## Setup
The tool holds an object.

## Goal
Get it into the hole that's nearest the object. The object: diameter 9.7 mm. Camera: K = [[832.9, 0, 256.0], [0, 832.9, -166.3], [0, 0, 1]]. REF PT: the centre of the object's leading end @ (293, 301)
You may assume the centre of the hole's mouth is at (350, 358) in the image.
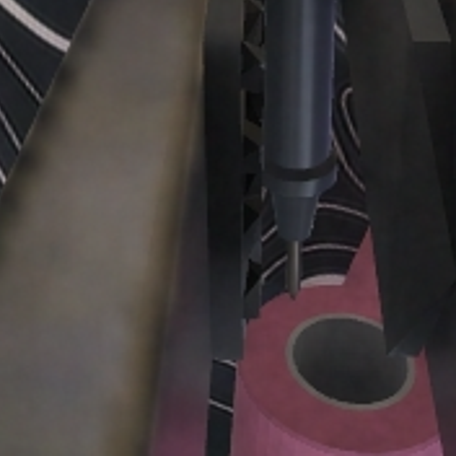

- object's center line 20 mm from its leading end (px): (295, 156)
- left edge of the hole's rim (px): (292, 348)
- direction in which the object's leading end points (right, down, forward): [-0.01, 0.98, 0.21]
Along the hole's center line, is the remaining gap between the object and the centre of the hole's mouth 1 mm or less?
no
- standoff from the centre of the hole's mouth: 13.3 mm
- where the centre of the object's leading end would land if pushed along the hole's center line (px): (285, 399)
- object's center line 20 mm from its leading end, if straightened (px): (304, 148)
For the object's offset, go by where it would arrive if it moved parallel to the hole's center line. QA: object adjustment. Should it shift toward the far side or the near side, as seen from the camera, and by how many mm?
Far side, 8.9 mm
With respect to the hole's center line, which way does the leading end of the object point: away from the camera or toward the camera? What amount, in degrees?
6° away
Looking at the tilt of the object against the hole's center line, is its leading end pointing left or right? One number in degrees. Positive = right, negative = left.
3
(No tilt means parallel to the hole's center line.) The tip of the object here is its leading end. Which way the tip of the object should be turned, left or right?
It should be turned to the left.
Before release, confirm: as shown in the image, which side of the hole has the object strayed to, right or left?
Left
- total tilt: 6°
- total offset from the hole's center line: 11.8 mm
